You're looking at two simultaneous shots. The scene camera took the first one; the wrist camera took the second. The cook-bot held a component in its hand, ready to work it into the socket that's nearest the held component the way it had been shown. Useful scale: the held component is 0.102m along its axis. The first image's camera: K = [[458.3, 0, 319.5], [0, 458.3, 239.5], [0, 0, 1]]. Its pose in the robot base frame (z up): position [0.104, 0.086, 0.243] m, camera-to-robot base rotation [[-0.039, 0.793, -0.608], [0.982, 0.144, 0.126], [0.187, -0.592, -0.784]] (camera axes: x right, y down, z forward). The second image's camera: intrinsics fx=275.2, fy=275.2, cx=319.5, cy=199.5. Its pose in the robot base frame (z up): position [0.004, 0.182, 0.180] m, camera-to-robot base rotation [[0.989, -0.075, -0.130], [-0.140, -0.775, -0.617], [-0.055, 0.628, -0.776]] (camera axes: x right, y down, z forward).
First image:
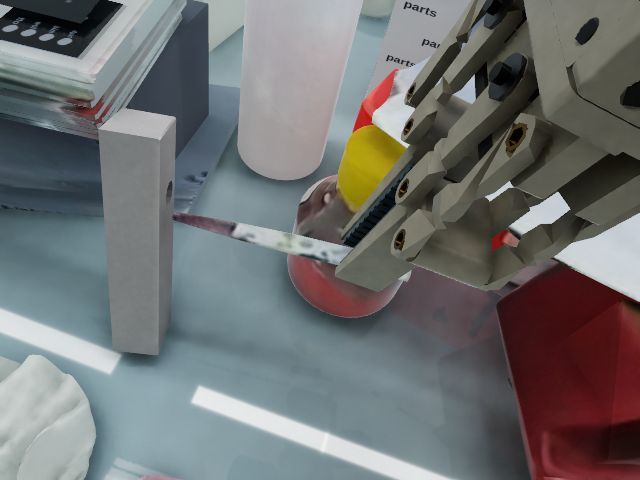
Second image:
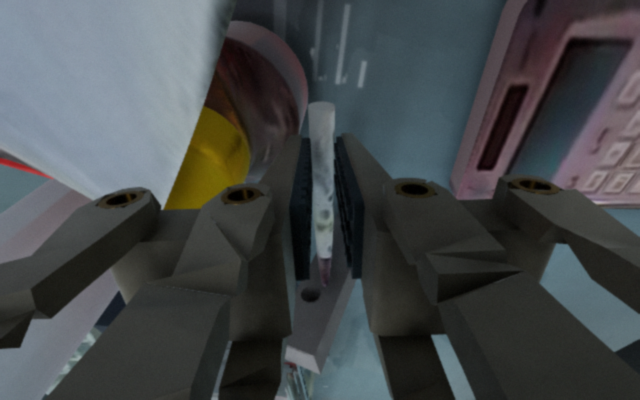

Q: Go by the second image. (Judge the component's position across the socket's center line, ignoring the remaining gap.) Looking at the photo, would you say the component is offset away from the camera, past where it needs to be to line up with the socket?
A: Yes
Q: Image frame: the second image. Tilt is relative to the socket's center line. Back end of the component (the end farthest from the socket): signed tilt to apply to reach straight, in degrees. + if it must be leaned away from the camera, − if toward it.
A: 2°
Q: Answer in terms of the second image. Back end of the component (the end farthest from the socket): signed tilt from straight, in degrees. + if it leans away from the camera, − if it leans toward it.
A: -2°
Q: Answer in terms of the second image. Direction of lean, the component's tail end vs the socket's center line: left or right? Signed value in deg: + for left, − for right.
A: -6
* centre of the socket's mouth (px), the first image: [169, 193]
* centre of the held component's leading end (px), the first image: [173, 215]
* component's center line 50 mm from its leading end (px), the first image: [290, 243]
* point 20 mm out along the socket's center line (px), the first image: [217, 200]
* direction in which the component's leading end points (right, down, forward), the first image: [-0.97, -0.23, -0.05]
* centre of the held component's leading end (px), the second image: [325, 284]
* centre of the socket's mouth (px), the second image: [310, 293]
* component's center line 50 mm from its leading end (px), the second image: [323, 219]
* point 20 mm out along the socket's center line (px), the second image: [304, 272]
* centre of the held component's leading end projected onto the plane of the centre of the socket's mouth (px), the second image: [325, 287]
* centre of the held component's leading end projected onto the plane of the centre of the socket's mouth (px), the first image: [165, 214]
